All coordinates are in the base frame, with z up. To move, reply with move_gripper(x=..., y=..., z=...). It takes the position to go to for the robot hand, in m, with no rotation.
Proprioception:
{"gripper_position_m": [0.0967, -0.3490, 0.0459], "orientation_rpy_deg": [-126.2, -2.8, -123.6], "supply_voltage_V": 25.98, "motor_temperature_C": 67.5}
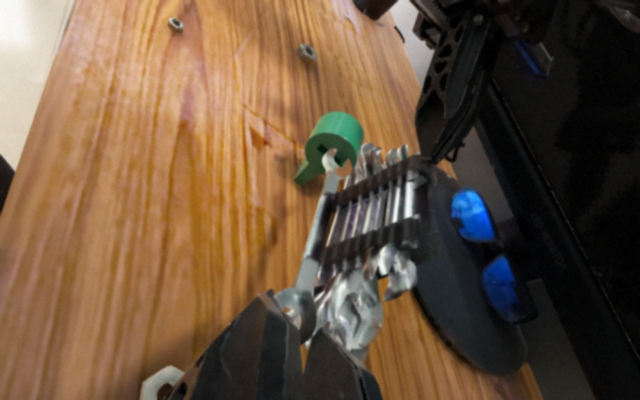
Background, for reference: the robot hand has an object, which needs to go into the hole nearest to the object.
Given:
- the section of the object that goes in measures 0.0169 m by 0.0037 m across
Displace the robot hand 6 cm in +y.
move_gripper(x=0.0967, y=-0.2890, z=0.0459)
